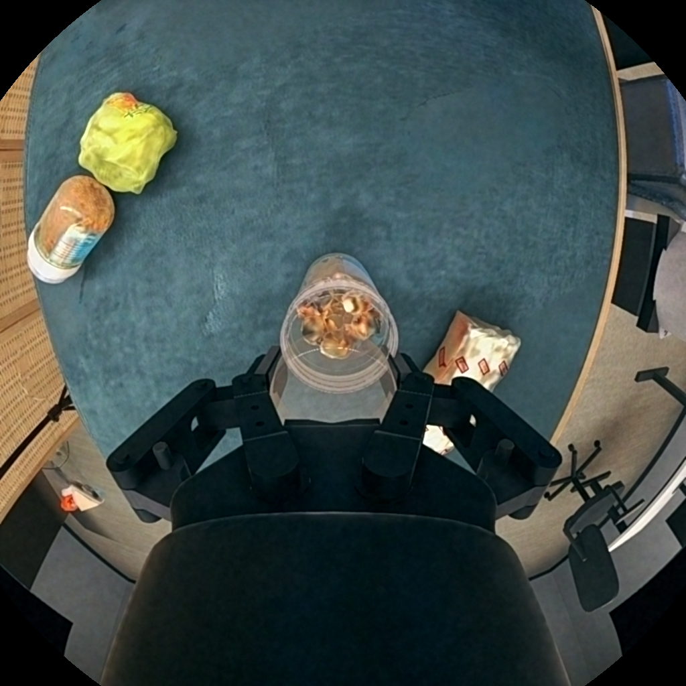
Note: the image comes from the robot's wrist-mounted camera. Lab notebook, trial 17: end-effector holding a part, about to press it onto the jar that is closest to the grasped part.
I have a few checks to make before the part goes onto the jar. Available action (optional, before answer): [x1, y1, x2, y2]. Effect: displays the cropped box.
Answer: [200, 210, 500, 510]
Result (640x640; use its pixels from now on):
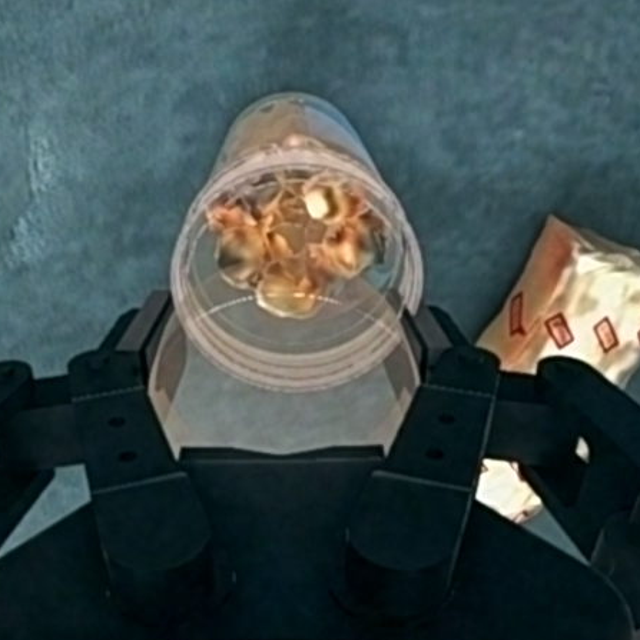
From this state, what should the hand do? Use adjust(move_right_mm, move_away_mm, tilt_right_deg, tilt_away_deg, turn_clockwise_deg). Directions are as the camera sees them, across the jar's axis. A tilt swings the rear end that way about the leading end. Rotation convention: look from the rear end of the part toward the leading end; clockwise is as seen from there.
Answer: adjust(3.3, -16.5, 0, 0, 0)
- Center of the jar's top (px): (297, 288)
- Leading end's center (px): (284, 371)
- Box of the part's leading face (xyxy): [159, 256, 408, 463]
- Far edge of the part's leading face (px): (287, 463)
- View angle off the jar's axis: 26.1 degrees
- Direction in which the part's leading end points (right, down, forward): [-0.04, -0.44, 0.90]
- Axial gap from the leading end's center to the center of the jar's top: 7 mm
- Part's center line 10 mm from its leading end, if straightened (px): (284, 398)
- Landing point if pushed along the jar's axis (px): (283, 353)
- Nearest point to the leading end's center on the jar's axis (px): (298, 303)
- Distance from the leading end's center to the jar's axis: 17 mm
